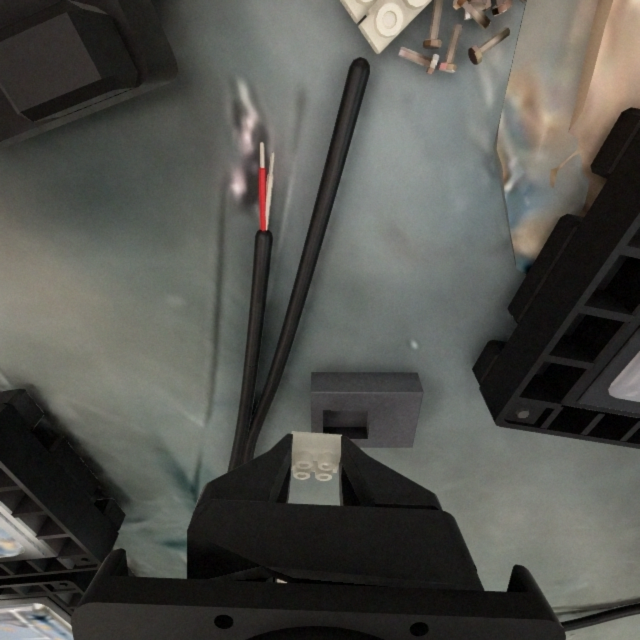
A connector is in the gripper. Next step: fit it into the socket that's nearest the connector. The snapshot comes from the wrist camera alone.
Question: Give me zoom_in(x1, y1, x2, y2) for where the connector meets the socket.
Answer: zoom_in(190, 320, 400, 530)
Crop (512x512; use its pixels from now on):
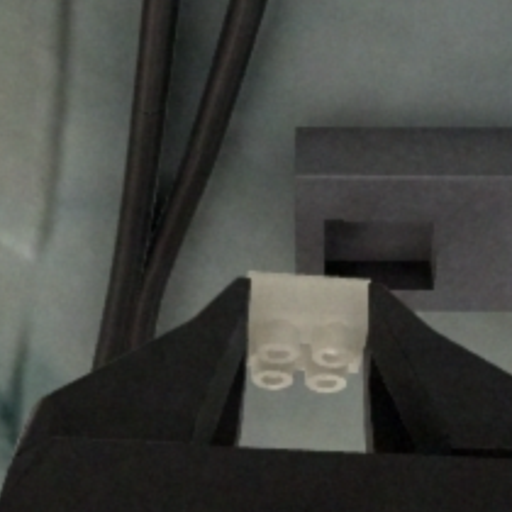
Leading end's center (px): [304, 298]
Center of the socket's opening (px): [380, 256]
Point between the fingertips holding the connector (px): [307, 308]
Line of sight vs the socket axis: 48.4°
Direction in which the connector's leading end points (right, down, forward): [0.01, -0.69, 0.73]
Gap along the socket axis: 19 mm
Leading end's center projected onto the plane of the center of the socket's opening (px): [305, 228]
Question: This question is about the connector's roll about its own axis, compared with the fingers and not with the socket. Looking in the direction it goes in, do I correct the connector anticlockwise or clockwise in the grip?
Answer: anticlockwise
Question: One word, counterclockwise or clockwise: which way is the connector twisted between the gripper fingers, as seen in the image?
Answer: clockwise
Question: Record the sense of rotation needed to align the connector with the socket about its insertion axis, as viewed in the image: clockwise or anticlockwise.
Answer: anticlockwise
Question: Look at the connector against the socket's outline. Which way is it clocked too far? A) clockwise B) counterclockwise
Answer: A
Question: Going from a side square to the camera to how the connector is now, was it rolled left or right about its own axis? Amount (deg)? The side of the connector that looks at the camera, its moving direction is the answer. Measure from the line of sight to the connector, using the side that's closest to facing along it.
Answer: Right, 5.7°
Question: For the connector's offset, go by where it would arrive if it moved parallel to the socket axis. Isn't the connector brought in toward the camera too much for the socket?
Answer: Yes
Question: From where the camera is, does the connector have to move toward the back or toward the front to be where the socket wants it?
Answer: back
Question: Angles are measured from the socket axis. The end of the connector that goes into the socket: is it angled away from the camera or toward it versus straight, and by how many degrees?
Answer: Toward the camera, 10.2°
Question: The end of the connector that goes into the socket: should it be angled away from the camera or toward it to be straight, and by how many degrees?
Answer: Away from the camera, 10.2°
